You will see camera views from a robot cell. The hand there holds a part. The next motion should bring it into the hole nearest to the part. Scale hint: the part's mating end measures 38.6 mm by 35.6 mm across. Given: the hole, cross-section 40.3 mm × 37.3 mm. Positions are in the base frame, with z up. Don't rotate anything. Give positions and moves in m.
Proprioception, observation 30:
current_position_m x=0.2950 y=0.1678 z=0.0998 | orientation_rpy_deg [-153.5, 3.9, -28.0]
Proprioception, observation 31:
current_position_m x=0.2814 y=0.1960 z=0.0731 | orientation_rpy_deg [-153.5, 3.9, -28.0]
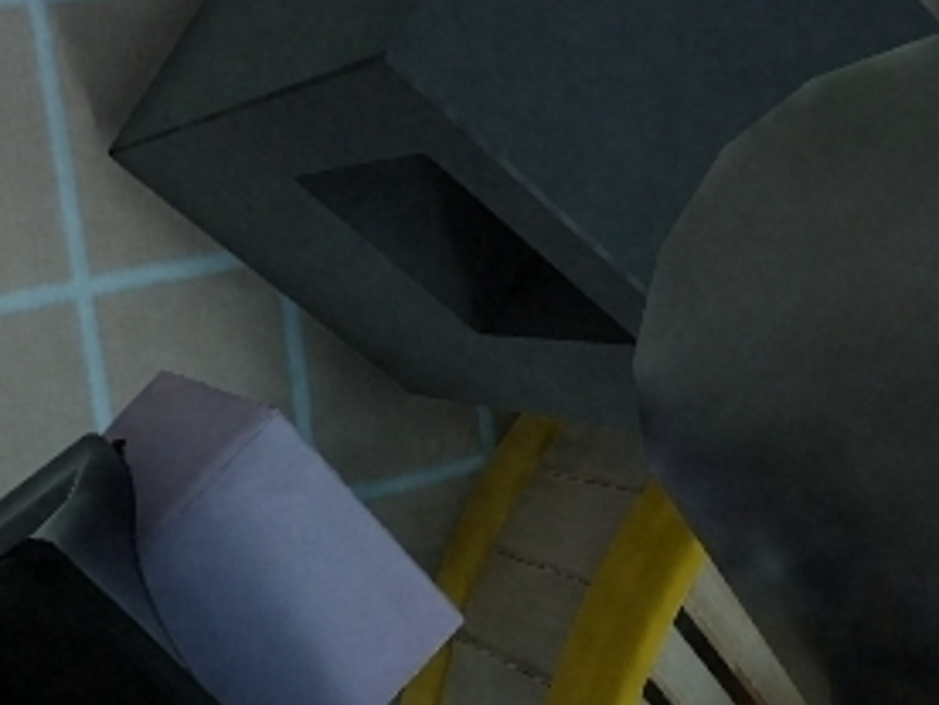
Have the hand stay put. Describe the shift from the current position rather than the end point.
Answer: x=0.0000 y=0.0000 z=0.0000
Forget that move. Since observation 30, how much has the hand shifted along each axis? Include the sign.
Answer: x=-0.0136 y=0.0282 z=-0.0267
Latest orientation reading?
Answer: [-153.5, 3.9, -28.0]
